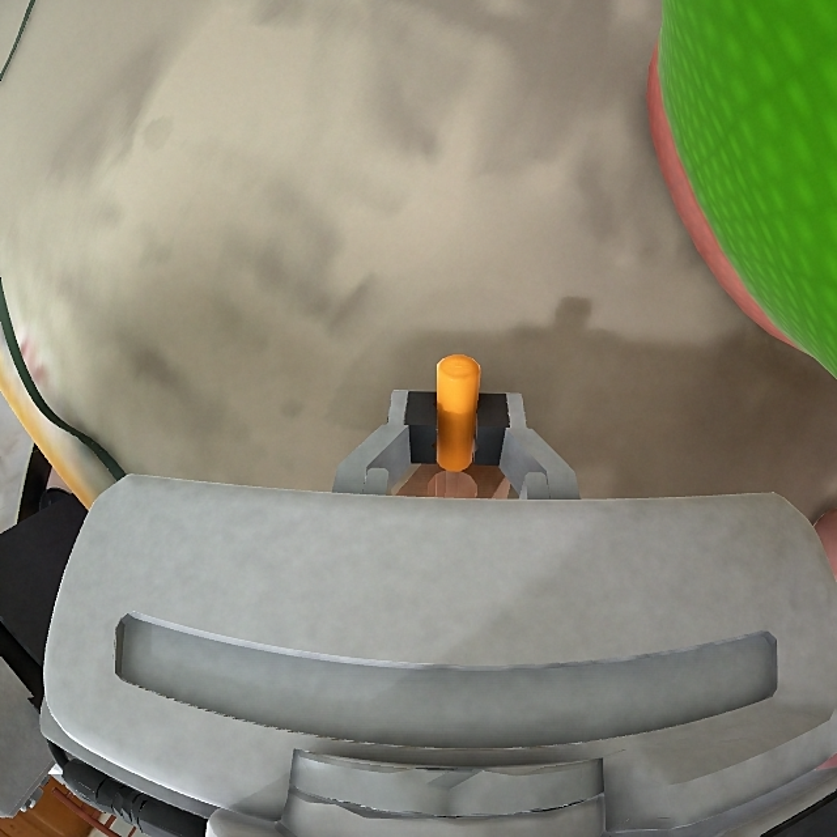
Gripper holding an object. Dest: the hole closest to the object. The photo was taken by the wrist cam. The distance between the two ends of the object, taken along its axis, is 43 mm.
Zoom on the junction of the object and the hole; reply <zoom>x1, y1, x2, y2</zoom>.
<zoom>330, 350, 550, 570</zoom>
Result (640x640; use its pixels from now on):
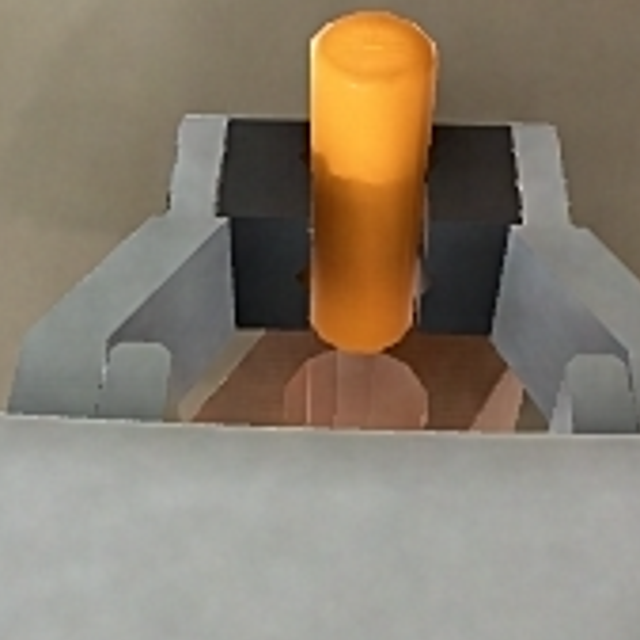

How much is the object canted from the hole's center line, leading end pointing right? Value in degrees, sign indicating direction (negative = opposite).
0

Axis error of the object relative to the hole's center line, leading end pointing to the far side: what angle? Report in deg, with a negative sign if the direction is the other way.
1

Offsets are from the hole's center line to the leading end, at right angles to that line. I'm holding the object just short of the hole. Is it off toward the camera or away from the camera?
It's off away from the camera.

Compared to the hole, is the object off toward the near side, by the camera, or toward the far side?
Toward the far side, 8.6 mm.
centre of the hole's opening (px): (355, 404)
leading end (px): (360, 318)
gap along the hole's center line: 6.3 mm
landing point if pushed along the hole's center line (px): (358, 349)
